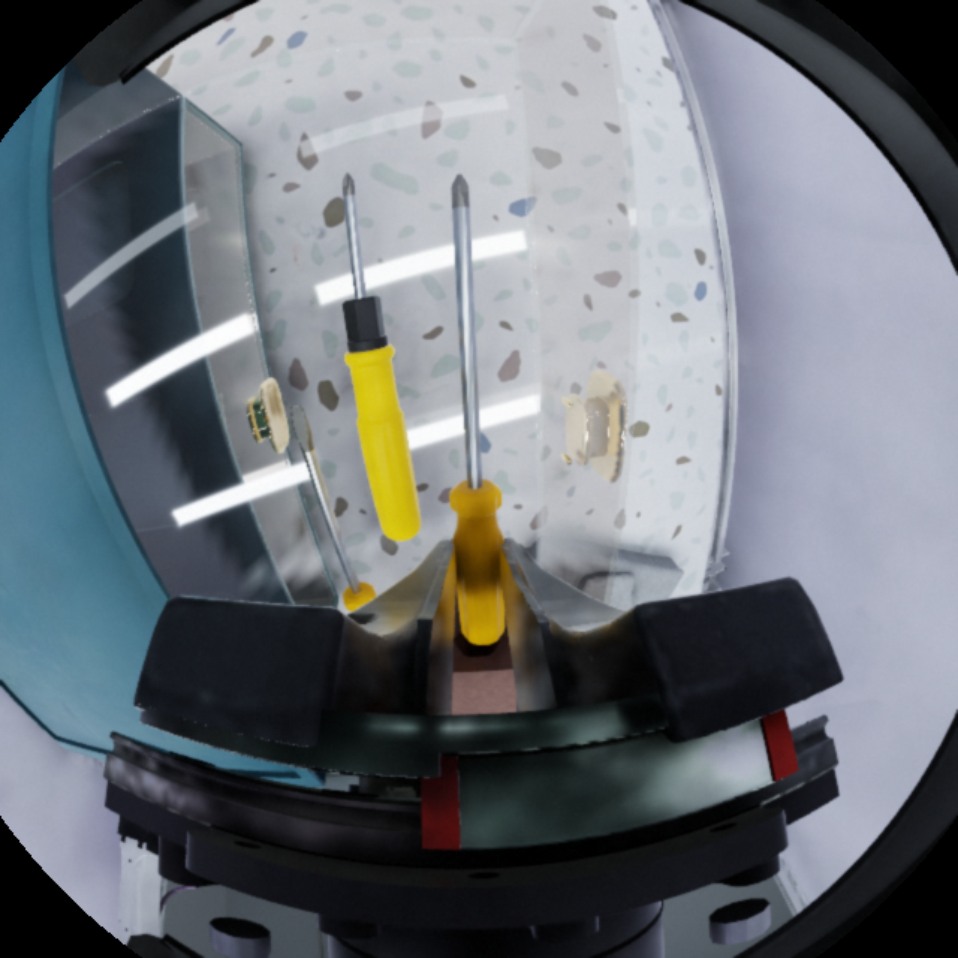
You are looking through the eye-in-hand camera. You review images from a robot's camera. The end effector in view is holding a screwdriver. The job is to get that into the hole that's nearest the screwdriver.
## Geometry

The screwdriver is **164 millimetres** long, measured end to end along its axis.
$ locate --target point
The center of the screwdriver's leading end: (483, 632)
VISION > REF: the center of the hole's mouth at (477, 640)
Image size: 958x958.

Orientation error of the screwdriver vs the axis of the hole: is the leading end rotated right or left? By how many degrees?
0°
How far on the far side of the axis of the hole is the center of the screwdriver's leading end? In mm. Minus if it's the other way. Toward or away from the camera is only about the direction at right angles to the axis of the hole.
2.4
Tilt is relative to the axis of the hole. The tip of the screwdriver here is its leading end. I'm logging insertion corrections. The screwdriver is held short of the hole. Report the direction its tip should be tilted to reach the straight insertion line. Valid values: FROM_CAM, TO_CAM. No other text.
FROM_CAM
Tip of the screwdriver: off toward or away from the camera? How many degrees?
Toward, 3°
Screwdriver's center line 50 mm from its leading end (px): (477, 532)
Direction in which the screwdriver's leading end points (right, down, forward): [0.04, 0.90, 0.42]
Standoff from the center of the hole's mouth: 2.1 mm
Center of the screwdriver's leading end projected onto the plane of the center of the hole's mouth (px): (483, 635)
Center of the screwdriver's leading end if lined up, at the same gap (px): (477, 636)
